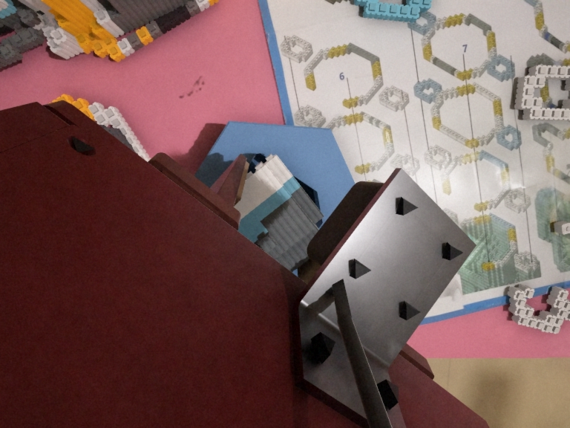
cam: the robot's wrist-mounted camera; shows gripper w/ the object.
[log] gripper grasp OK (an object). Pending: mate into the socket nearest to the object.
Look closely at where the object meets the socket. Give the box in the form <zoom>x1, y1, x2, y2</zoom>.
<zoom>150, 110, 350, 310</zoom>
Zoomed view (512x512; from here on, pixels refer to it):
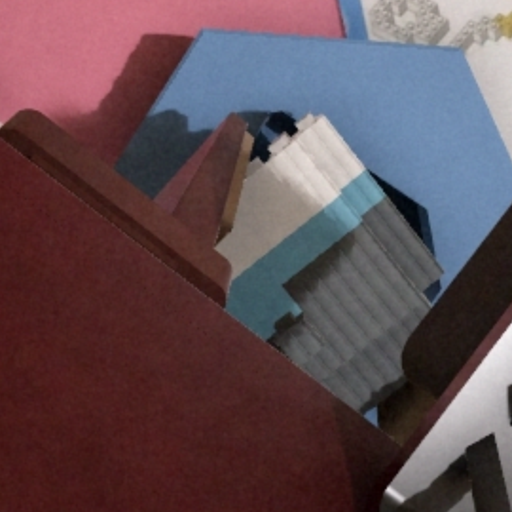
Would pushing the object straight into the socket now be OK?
Not yet. Twist the object 18 deg anticlockwise, as seen from its back end. Shift the object 1.8 mm to the right and 0.5 mm toward the top of the picture. Then push it straight in.
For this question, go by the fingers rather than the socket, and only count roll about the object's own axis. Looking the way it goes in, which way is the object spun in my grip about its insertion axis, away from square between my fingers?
Clockwise
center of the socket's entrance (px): (318, 260)
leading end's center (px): (309, 271)
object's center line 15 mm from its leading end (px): (311, 287)
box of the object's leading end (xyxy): [173, 113, 430, 416]
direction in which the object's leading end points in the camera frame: [-0.06, -0.19, 0.98]
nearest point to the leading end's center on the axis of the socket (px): (318, 268)
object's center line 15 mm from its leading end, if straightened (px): (309, 285)
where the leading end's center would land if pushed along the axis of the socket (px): (308, 263)
